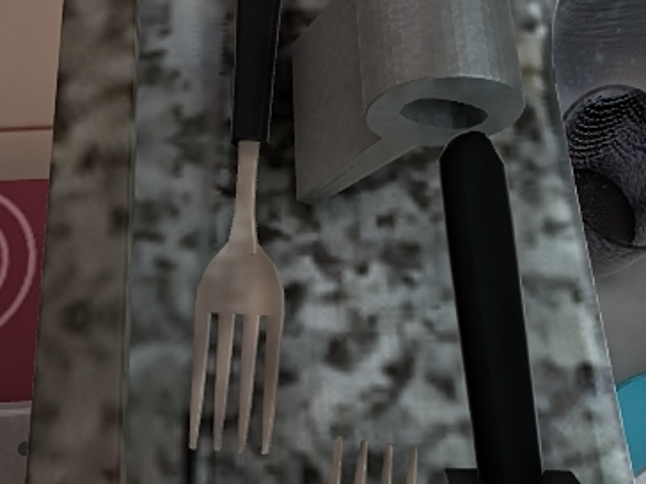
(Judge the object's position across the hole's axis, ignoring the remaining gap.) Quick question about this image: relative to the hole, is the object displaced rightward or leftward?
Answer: It's displaced rightward.
